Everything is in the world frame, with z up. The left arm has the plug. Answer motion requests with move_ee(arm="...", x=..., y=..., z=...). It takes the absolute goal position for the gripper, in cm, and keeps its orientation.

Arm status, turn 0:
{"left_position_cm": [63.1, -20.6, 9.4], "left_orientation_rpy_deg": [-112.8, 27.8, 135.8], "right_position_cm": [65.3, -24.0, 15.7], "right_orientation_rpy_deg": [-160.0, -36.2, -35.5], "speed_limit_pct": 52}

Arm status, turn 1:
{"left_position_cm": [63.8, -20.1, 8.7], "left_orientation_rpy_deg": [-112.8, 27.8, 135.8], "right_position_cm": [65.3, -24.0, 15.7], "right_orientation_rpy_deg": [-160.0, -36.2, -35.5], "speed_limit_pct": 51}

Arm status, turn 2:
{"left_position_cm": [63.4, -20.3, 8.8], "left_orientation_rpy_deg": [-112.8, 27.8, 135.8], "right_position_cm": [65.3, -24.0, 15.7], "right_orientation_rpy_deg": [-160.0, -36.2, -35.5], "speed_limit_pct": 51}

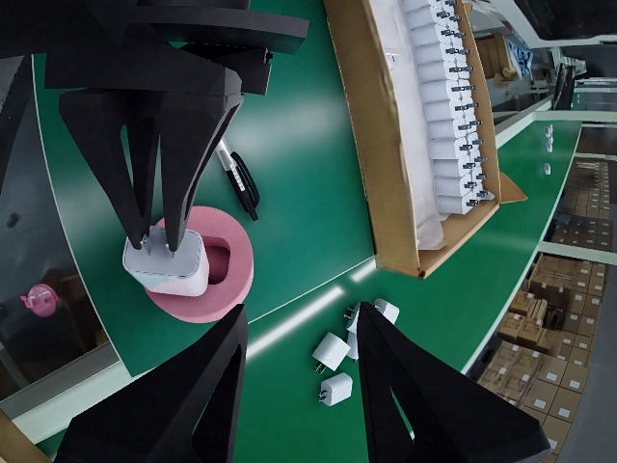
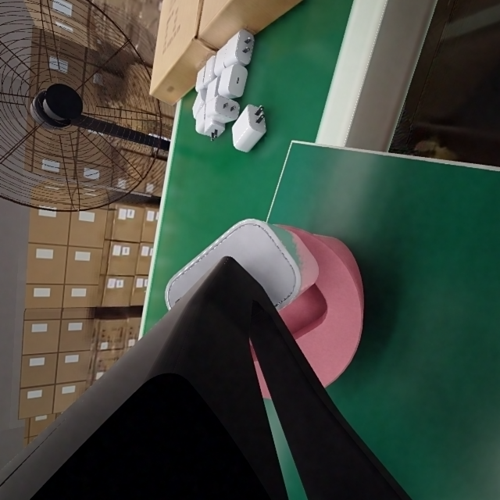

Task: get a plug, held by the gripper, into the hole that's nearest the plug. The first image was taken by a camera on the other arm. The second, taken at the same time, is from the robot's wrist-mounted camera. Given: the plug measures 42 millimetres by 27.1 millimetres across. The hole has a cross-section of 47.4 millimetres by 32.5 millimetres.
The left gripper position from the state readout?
[63.4, -20.3, 8.8]
